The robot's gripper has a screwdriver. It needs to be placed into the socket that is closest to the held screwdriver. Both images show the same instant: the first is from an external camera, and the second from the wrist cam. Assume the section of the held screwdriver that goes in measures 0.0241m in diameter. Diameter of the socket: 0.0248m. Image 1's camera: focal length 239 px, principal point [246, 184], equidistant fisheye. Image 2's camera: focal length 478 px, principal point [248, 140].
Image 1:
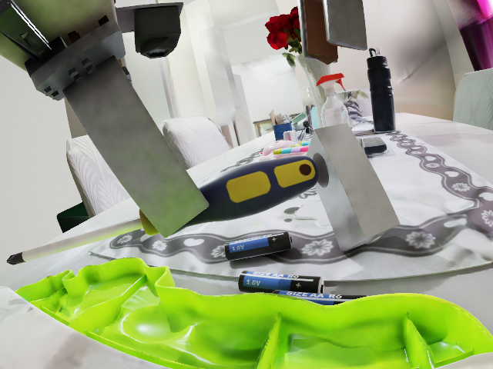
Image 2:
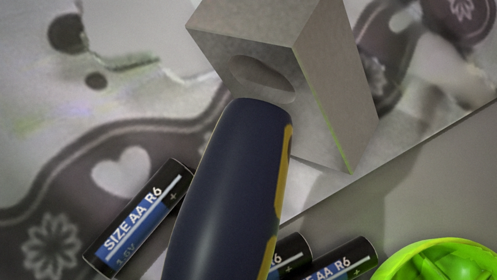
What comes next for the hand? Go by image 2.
Swing the screwdriver's rear end 14° to the left, pivoting on its leading end. Move the screwdriver 4.6 mm to the left and 2.5 mm further from the camera. Then push it straight in.
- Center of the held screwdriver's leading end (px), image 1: [310, 170]
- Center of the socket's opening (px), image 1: [320, 170]
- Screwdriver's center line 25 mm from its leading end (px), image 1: [278, 180]
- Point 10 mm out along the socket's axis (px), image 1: [307, 173]
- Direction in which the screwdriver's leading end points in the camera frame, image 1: [0.91, -0.27, 0.32]
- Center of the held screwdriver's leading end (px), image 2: [261, 108]
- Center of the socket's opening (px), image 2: [261, 80]
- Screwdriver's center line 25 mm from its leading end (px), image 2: [239, 183]
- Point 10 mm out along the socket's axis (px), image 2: [246, 105]
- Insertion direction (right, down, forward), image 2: [0.48, -0.82, 0.30]
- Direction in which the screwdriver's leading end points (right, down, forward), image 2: [0.27, -0.92, 0.29]
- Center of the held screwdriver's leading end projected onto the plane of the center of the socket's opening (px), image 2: [275, 85]
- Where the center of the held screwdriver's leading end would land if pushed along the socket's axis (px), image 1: [322, 167]

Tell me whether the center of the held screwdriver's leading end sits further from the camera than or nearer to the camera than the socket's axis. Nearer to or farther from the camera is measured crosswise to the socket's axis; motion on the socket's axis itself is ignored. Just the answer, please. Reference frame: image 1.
Nearer
